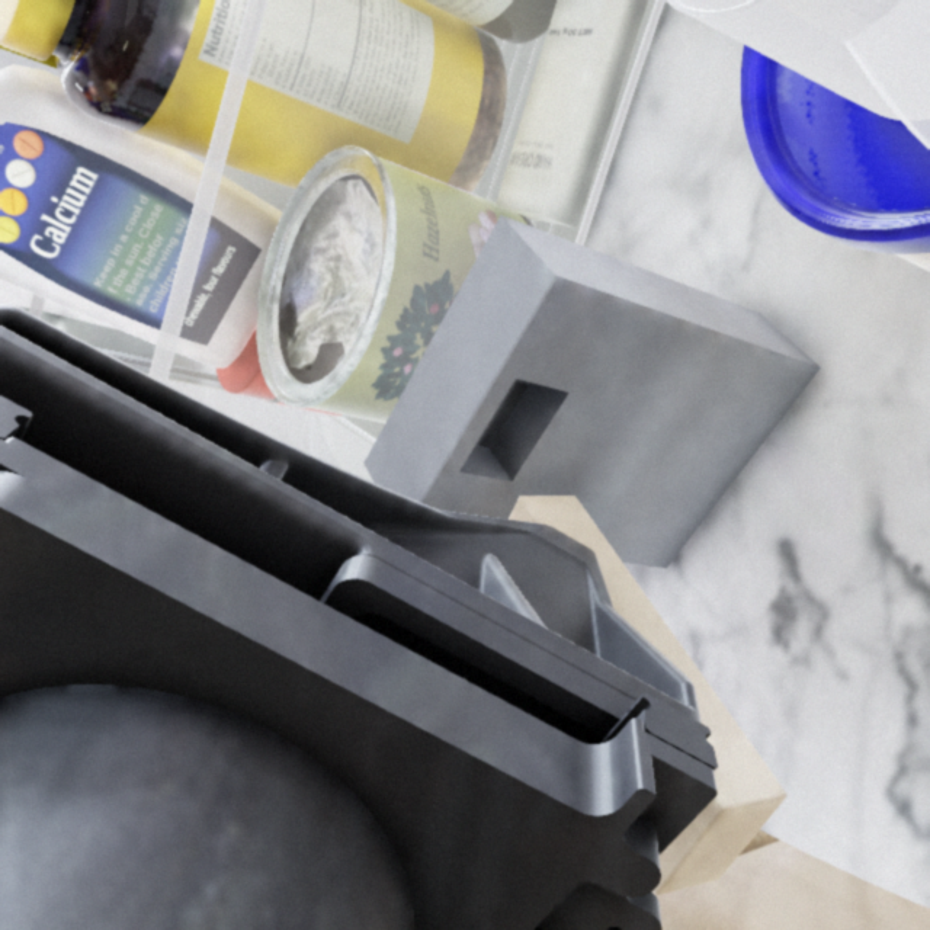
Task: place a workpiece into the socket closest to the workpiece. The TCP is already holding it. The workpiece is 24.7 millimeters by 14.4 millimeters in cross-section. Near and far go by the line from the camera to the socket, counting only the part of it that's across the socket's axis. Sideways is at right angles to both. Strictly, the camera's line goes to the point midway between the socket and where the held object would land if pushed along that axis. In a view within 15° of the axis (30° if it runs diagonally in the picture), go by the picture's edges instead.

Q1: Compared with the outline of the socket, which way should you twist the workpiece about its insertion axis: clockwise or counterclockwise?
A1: Twist it clockwise.

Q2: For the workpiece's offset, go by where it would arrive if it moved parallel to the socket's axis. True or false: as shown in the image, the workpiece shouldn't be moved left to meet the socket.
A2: True

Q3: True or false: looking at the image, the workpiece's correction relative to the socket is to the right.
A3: True

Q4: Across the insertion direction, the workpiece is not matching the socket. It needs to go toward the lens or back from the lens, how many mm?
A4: Toward the lens, 10.1 mm.
